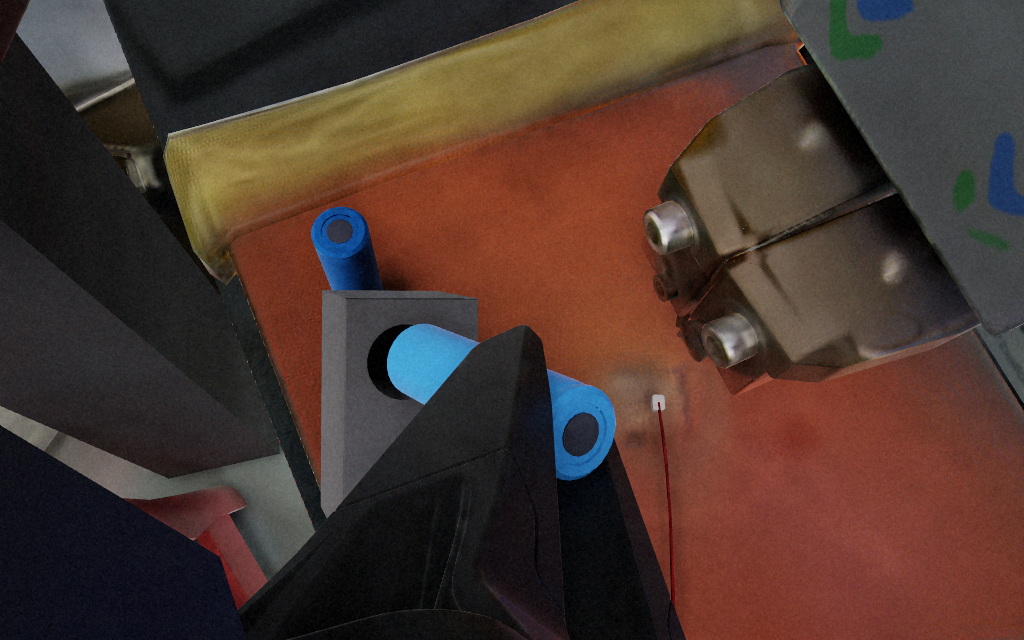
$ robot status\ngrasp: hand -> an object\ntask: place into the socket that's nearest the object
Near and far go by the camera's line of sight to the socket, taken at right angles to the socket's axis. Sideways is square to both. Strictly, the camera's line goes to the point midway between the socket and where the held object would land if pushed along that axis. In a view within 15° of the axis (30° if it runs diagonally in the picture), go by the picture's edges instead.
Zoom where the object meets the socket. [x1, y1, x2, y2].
[330, 290, 490, 450]
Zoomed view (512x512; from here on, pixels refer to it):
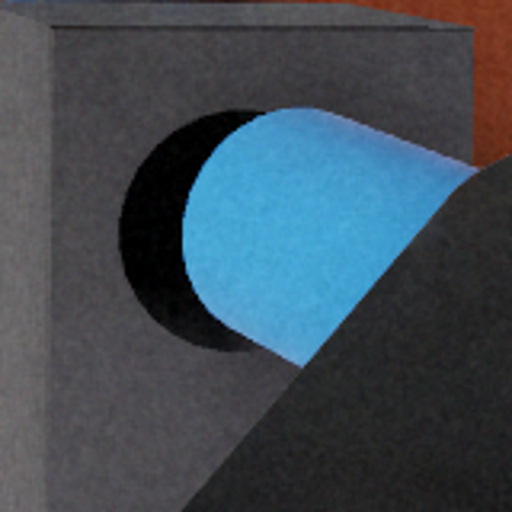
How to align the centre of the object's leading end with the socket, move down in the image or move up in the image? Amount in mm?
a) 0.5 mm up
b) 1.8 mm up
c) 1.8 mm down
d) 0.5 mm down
c
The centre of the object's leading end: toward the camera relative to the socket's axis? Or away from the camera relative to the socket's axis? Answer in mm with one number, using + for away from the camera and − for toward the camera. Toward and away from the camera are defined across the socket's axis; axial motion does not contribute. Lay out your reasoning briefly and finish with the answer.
Leading end at (283, 220), socket at (240, 231)
Gap along the axis ≈ 13.7 mm
Pushed straight in, it lands at (229, 193)
Its miss has a component of 27.0 px toward the camera
Scale that way ≈ 14.91 px/mm
Offset = 27.0 / 14.91 = 1.8 mm
Answer: -1.8
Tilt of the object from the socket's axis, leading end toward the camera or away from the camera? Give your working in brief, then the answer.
If it were straight, the object would be seen about 16° from end-on
It's seen about 31° from end-on
Its back end leans 31 - 16 = 15° away from the camera, so its leading end points toward the camera
Answer: toward
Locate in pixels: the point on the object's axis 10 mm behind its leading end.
(365, 259)
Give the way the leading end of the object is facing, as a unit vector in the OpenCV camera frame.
[-0.56, -0.18, 0.81]
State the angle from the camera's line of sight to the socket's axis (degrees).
16°
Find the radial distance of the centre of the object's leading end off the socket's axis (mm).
2.6 mm
